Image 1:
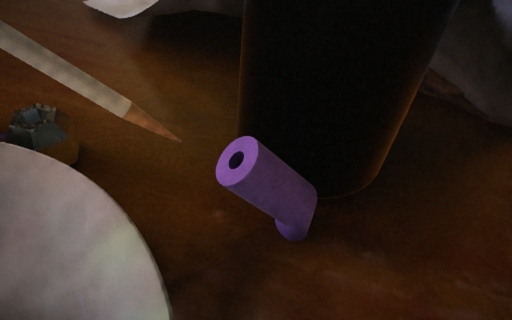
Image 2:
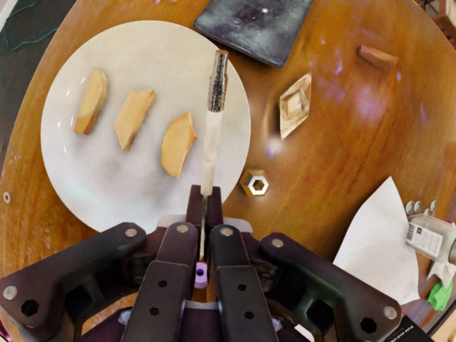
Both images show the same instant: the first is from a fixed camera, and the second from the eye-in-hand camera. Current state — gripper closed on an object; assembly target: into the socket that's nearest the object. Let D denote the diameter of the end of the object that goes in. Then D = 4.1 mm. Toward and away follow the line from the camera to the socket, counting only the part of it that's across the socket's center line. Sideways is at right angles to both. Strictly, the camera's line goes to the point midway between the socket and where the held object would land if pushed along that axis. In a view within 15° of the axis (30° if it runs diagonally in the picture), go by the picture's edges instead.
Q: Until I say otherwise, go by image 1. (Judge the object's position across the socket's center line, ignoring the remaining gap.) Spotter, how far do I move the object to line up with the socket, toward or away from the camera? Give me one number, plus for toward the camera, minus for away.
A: +3.6 mm
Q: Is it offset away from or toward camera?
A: Away
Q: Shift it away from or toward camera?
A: Toward
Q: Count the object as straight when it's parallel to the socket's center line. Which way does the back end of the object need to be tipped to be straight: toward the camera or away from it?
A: The back end needs to be tipped toward the camera.
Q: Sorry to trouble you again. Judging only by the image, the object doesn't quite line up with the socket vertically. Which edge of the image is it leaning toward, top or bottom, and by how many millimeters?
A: Bottom, 5.8 mm
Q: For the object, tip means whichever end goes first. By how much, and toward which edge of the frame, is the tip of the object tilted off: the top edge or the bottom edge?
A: 2.6° toward the top edge
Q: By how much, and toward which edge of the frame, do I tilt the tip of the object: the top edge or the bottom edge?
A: 2.6° toward the bottom edge
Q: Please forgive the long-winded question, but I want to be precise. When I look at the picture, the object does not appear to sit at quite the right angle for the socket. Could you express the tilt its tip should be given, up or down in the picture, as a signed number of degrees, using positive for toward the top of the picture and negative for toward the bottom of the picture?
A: -2.6°
